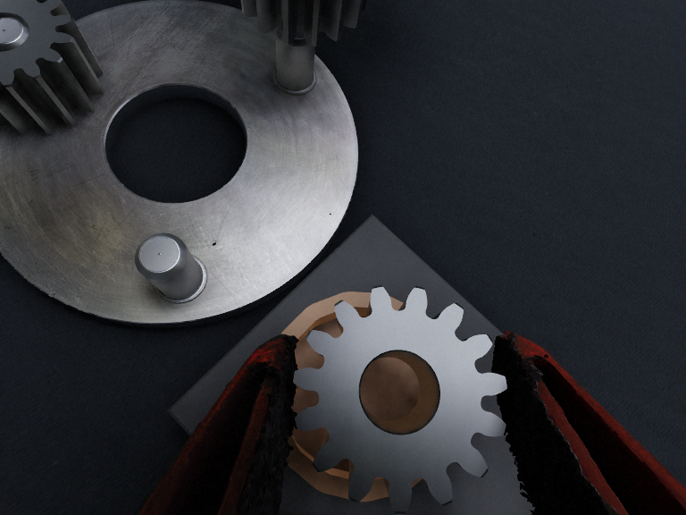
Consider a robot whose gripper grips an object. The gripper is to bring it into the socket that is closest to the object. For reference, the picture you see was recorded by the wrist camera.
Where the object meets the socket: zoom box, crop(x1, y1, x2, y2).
crop(240, 185, 570, 515)
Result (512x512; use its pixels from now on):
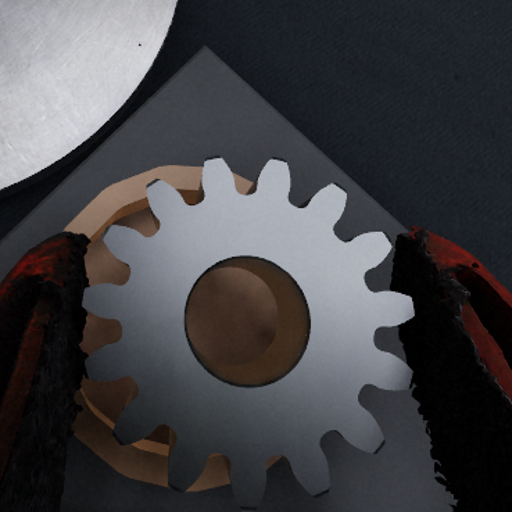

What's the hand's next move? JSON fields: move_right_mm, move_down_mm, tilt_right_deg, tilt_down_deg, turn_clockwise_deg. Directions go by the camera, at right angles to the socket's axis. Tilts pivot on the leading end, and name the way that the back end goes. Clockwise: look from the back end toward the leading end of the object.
{"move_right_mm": -3.5, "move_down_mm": -0.2, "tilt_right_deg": 8, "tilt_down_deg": -3, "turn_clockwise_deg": 0}
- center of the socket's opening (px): (192, 316)
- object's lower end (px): (230, 315)
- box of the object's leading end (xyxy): [99, 186, 362, 460]
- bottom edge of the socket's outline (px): (194, 460)
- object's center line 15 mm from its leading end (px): (239, 317)
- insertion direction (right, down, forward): [-0.12, 0.31, 0.94]
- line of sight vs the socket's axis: 9.8°

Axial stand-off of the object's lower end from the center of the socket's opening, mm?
Can't tell exactly from nearly end-on: roughly 6 to 20 mm. A look from the side would settle it.
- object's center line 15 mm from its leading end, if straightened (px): (254, 312)
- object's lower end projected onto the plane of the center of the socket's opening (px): (211, 317)
